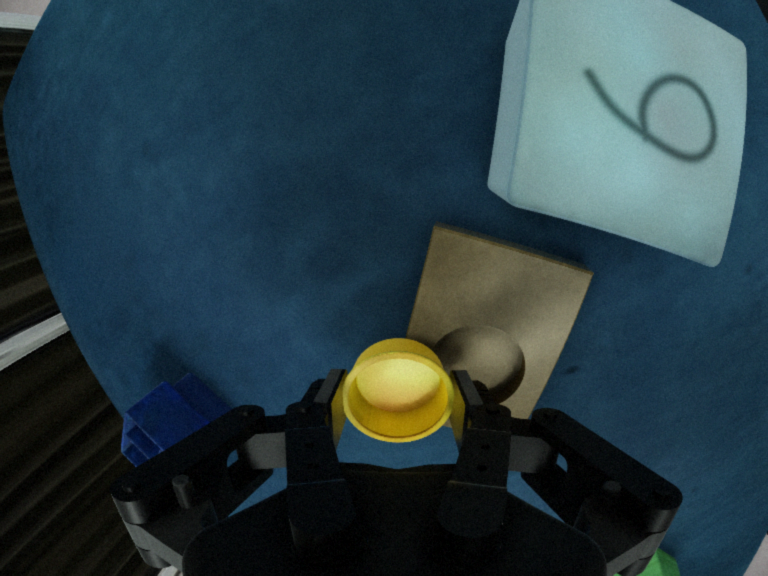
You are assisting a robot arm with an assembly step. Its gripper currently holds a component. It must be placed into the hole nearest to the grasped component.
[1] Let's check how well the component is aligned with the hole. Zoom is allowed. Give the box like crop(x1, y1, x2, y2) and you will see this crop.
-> crop(230, 70, 630, 470)
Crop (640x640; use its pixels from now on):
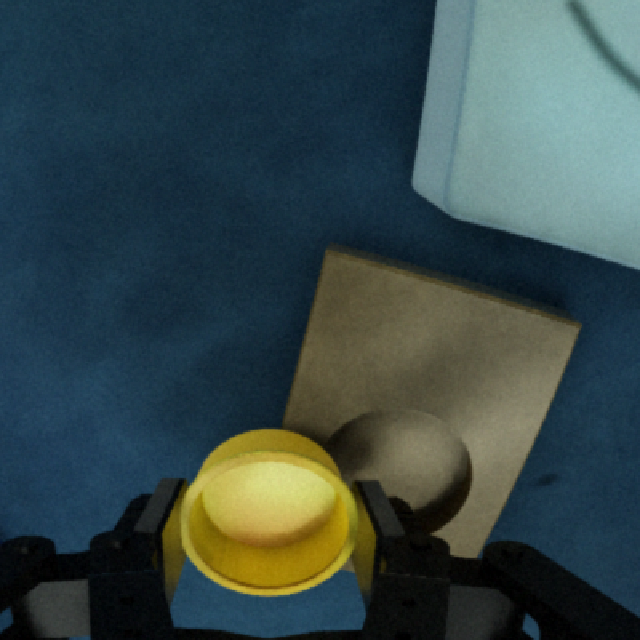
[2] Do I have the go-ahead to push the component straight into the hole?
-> Not yet. Swing the component's tail end 10° left, pivoting on its leading end. Move the component 35.0 mm right and 4.8 mm closer to the camera. Then push it straight in.
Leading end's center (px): (269, 492)
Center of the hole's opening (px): (393, 480)
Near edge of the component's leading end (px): (275, 427)
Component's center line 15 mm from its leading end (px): (268, 522)
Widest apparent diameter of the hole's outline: 158 px
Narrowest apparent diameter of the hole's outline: 134 px
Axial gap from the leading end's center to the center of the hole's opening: 8.6 mm
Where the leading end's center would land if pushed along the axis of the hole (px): (274, 476)
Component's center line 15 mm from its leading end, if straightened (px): (258, 522)
